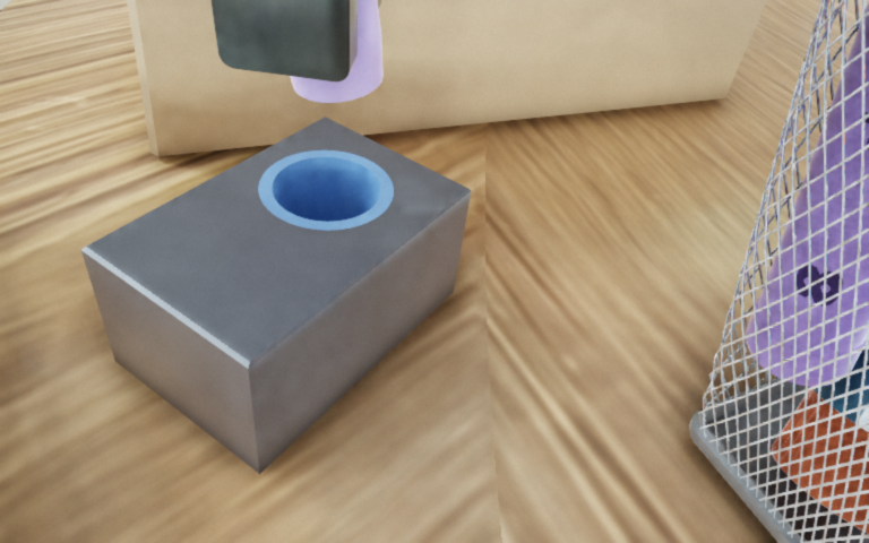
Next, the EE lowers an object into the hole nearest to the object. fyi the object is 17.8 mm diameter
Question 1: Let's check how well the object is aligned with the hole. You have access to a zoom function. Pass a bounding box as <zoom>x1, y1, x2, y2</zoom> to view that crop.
<zoom>170, 0, 470, 300</zoom>
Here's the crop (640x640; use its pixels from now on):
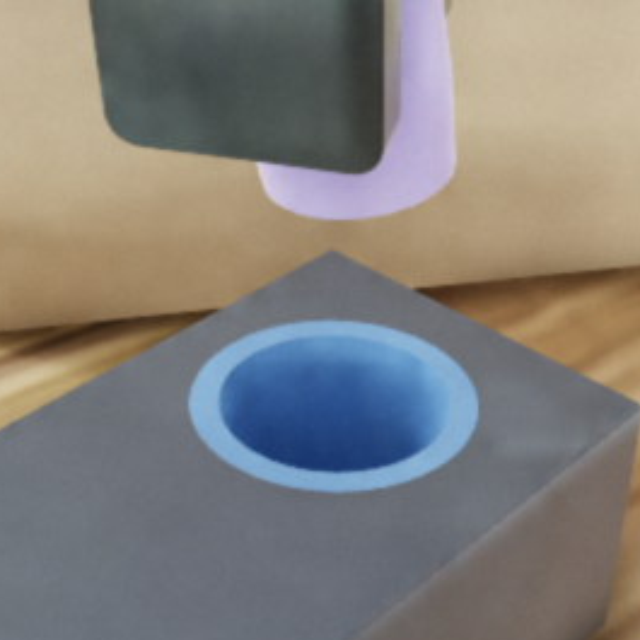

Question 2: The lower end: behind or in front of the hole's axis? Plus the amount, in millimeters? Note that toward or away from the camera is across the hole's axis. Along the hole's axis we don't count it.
in front, 0.4 mm

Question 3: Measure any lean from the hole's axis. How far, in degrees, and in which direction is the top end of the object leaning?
9° to the left

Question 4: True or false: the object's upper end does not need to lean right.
false

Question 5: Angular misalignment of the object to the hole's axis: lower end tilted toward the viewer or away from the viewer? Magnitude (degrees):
toward, 1 deg

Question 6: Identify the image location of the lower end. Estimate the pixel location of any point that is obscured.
[360, 174]

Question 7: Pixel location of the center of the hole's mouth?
[335, 400]

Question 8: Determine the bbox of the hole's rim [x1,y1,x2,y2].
[218, 335, 450, 472]

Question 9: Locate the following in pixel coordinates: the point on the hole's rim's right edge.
[450, 403]

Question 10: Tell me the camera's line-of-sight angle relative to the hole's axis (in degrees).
54 deg

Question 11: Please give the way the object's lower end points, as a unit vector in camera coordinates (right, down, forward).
[0.05, 0.74, 0.67]

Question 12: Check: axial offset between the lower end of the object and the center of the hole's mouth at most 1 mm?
no

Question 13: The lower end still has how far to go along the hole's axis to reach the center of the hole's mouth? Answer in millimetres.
24.4 mm

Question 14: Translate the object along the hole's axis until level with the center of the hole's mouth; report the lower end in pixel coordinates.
[356, 403]

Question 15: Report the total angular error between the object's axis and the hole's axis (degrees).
9 deg
